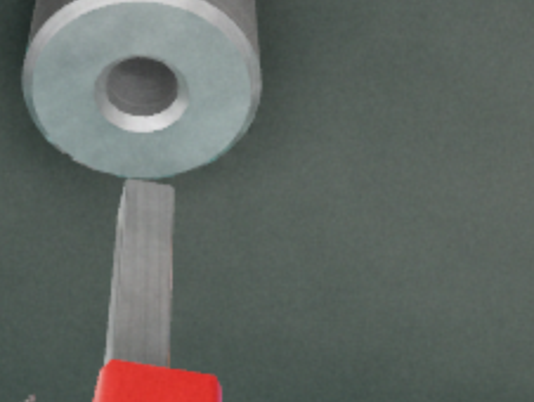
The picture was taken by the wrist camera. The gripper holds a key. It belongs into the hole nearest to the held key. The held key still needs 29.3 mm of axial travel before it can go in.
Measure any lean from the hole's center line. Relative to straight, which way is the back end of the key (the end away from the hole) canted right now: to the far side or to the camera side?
Camera side
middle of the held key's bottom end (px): (145, 199)
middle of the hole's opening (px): (141, 93)
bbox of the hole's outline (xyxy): [96, 56, 186, 129]
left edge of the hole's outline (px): (96, 91)
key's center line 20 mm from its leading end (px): (141, 281)
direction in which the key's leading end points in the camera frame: [0.02, -0.52, 0.85]
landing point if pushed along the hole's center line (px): (150, 92)
